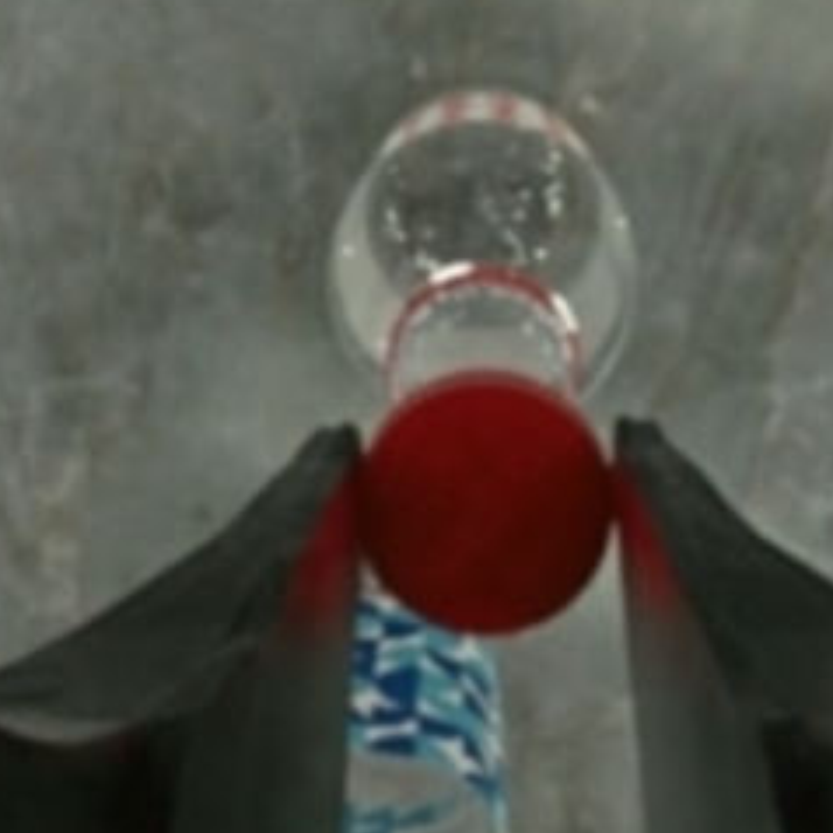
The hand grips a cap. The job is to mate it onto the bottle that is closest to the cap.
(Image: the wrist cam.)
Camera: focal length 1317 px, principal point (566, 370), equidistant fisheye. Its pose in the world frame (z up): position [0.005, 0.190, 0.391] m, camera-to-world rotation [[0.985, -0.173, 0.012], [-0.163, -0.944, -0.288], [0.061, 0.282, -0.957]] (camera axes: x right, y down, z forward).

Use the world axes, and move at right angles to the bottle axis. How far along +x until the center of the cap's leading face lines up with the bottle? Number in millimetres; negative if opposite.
0
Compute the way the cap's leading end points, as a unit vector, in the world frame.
[-0.03, -0.16, -0.99]
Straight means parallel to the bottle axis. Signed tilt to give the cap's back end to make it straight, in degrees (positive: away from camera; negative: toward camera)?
+10°
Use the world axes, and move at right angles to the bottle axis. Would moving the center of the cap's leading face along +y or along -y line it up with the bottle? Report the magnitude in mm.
+y, 2 mm
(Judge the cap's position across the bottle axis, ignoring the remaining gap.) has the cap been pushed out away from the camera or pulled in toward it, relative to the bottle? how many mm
pushed out away from the camera, 2 mm
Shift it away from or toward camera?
Toward
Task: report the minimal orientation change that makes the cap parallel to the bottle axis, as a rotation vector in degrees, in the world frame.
[9, -2, 0]
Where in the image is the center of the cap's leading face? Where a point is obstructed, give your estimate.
(484, 494)
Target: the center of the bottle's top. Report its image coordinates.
(482, 391)
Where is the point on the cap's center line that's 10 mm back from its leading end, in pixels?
(485, 513)
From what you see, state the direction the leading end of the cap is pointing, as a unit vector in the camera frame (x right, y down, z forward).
[-0.06, -0.12, 0.99]
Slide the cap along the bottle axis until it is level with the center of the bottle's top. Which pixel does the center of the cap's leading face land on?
(484, 402)
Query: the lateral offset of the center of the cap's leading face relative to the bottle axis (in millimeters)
2 mm
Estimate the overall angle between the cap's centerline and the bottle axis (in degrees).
10 deg
